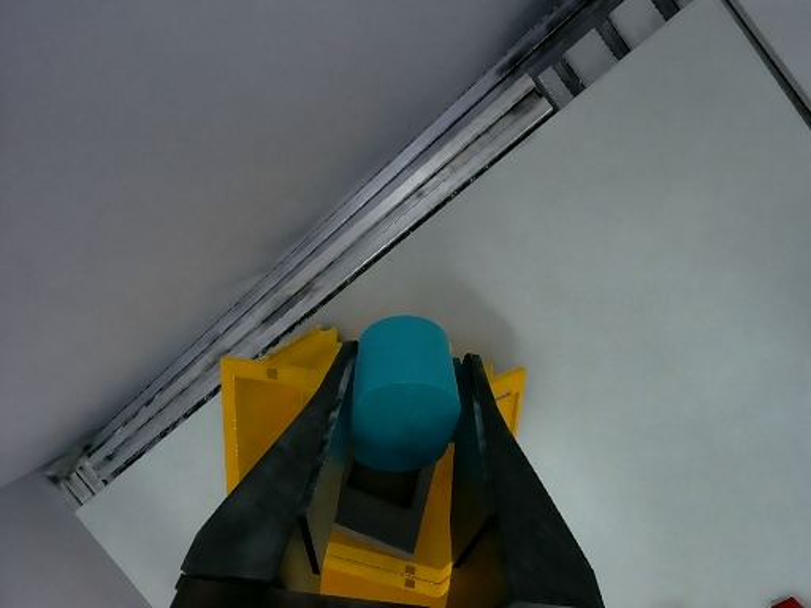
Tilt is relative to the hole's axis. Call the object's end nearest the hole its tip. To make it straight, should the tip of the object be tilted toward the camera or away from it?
The tip should be tilted 4° away from the camera.

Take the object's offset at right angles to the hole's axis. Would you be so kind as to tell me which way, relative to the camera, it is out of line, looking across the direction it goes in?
Toward the camera

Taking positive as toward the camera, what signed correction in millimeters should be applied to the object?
-10 mm

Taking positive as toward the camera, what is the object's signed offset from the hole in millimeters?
+10 mm

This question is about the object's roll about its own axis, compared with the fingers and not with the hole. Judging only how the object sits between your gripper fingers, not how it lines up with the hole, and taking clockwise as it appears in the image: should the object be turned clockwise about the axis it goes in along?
Yes

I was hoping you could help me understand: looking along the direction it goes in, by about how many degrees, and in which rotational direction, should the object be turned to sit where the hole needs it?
19° clockwise

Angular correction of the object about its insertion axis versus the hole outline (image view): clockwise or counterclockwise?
clockwise

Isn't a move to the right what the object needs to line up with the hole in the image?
No
